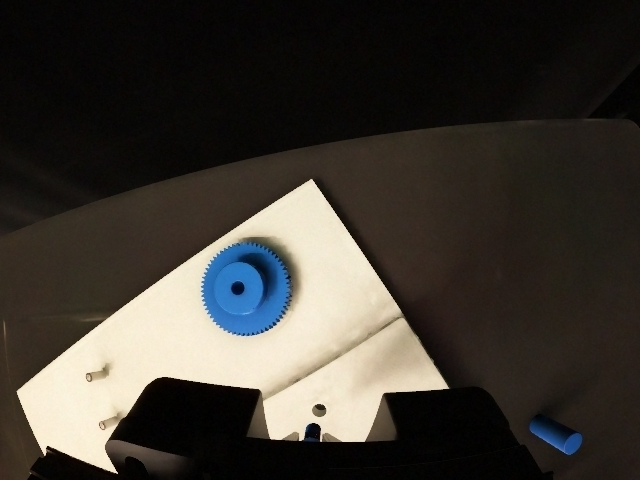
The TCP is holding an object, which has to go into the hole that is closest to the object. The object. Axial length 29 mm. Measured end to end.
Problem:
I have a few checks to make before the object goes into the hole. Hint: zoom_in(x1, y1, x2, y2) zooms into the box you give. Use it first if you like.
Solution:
zoom_in(270, 370, 370, 470)
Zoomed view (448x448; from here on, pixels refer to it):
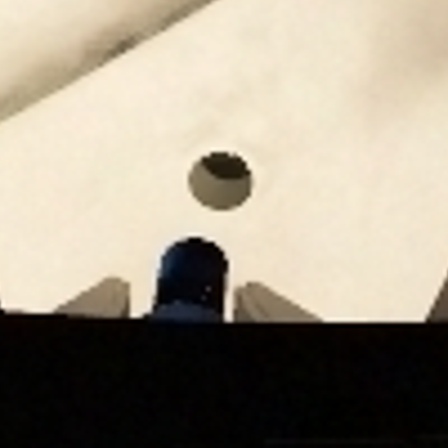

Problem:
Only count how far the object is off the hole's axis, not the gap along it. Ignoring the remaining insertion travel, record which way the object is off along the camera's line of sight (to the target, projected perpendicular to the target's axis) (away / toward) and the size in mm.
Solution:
Away, 1.7 mm

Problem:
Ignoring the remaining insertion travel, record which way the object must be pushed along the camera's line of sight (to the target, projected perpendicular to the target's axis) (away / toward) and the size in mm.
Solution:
Toward, 1.7 mm
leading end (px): [194, 263]
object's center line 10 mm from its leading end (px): [189, 303]
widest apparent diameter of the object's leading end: 68 px
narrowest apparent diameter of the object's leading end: 56 px
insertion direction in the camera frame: [0.09, 0.21, 0.97]
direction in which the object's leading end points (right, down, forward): [0.04, 0.08, 1.00]
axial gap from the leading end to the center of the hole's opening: 28.9 mm
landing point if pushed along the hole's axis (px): [217, 191]
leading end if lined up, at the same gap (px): [199, 252]
